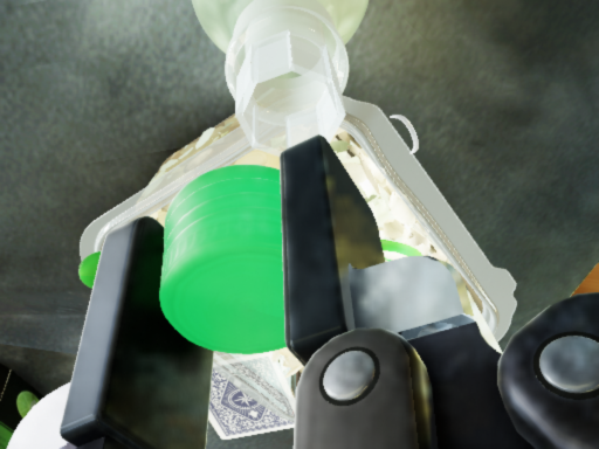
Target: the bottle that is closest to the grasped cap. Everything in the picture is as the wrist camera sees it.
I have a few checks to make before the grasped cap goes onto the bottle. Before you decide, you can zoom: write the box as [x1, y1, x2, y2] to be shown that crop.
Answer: [40, 0, 410, 370]
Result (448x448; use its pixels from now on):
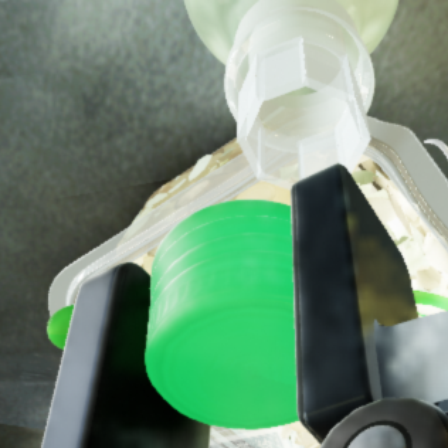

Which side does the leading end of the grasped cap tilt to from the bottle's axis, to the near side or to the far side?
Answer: Near side

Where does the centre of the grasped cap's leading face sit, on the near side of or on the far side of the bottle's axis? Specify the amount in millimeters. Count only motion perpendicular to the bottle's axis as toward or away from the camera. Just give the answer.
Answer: Far side, 6.2 mm

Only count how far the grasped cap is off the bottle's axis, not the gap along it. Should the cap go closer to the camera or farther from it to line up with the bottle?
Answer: Closer

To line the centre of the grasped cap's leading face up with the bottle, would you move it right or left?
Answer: Right

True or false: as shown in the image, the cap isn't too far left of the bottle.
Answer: False

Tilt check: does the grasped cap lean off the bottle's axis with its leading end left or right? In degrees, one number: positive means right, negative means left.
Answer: -2

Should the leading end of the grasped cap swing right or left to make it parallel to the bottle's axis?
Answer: Right
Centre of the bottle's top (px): [304, 138]
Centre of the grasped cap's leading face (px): [249, 268]
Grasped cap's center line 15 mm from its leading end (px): [252, 352]
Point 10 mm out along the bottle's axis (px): [306, 175]
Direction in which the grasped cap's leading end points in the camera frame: [-0.08, -0.67, 0.74]
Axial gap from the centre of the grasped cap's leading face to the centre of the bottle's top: 22.8 mm
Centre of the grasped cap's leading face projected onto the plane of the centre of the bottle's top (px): [252, 174]
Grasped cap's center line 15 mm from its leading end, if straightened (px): [248, 349]
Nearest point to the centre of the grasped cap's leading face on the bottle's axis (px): [311, 230]
